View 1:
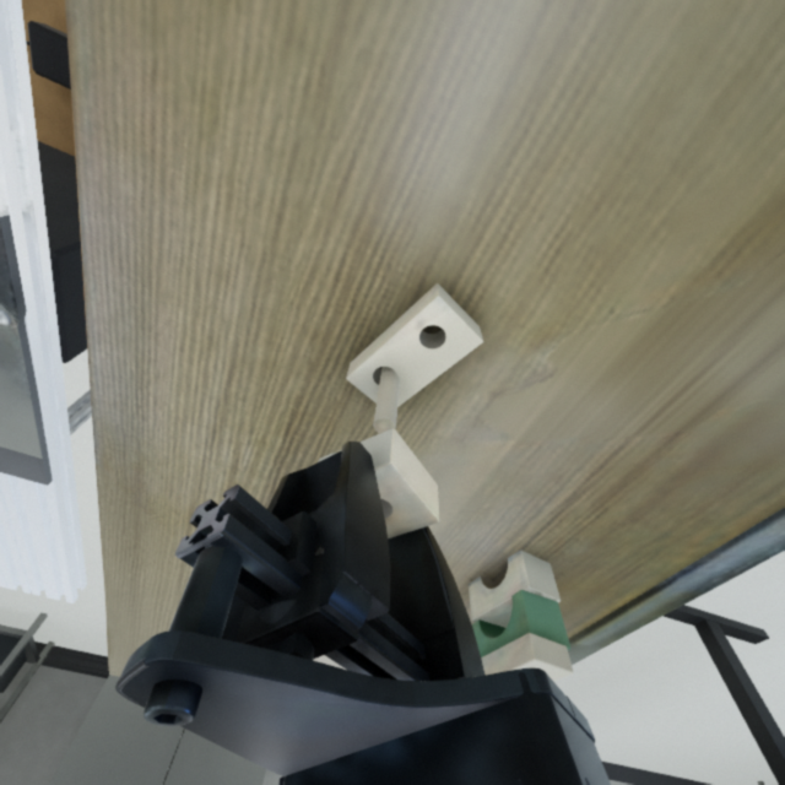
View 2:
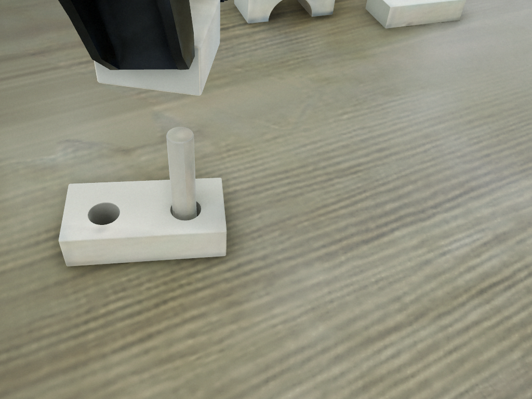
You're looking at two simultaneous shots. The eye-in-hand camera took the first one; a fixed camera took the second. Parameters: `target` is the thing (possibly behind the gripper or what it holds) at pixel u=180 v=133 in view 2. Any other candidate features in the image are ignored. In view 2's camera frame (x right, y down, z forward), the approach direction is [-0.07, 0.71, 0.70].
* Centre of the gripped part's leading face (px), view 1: [379, 472]
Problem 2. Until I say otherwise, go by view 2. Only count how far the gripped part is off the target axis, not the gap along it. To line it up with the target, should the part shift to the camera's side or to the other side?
the other side
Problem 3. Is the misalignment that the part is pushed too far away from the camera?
No
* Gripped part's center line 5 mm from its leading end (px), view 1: [378, 483]
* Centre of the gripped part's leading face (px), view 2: [162, 62]
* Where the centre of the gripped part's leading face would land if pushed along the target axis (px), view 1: [386, 417]
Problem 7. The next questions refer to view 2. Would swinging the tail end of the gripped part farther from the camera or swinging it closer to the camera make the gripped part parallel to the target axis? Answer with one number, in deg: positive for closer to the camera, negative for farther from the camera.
0
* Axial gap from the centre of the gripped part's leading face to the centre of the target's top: 28.8 mm
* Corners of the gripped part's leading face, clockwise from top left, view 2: [128, 32], [220, 43], [201, 97], [96, 84]
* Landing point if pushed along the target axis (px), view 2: [168, 139]
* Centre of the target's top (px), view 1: [384, 426]
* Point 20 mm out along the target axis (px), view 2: [177, 82]
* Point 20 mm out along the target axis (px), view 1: [380, 462]
